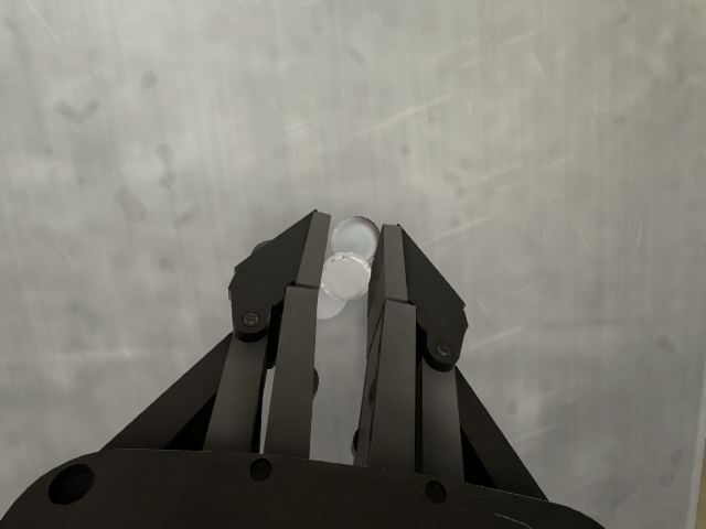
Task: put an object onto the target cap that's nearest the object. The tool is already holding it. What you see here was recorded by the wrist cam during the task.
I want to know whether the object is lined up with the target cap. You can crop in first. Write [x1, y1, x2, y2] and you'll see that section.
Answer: [230, 180, 430, 380]
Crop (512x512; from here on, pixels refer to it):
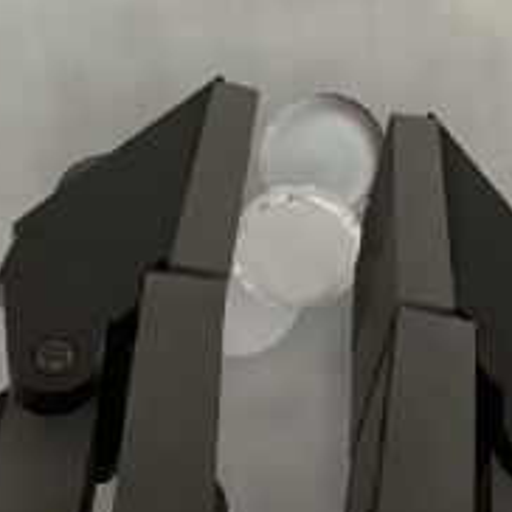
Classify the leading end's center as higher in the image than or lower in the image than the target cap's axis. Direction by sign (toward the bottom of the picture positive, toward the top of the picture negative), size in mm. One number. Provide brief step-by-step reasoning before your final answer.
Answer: Leading end at (297, 245), target cap at (323, 158)
Gap along the axis ≈ 3.6 mm
Pushed straight on, it lands at (296, 240)
Its miss has a component of 82.0 px toward the bottom of the picture
Scale that way ≈ 6.65 px/mm
Offset = 82.0 / 6.65 = 12.3 mm
So: 12.3
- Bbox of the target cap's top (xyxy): [259, 92, 388, 222]
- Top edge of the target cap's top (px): (323, 92)
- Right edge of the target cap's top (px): (389, 158)
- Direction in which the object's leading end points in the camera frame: [-0.04, -0.42, 0.91]
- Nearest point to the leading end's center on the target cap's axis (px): (325, 161)
